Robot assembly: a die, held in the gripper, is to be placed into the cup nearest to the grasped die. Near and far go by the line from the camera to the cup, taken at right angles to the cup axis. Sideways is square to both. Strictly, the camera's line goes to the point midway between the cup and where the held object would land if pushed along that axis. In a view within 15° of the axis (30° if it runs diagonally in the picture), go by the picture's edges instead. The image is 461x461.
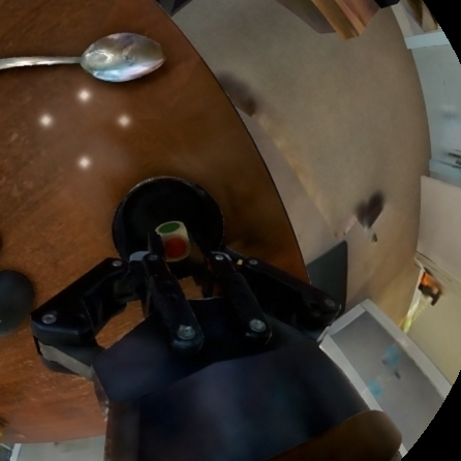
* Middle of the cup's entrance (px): (169, 233)
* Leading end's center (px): (170, 234)
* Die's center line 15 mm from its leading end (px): (173, 243)
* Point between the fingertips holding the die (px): (172, 244)
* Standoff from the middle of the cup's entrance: 2 mm
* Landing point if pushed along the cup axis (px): (170, 233)

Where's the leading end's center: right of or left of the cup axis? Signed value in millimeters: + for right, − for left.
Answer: 0

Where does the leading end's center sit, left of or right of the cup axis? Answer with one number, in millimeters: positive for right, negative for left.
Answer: 0

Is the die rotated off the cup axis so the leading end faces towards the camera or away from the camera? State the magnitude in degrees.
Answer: 1 degree towards
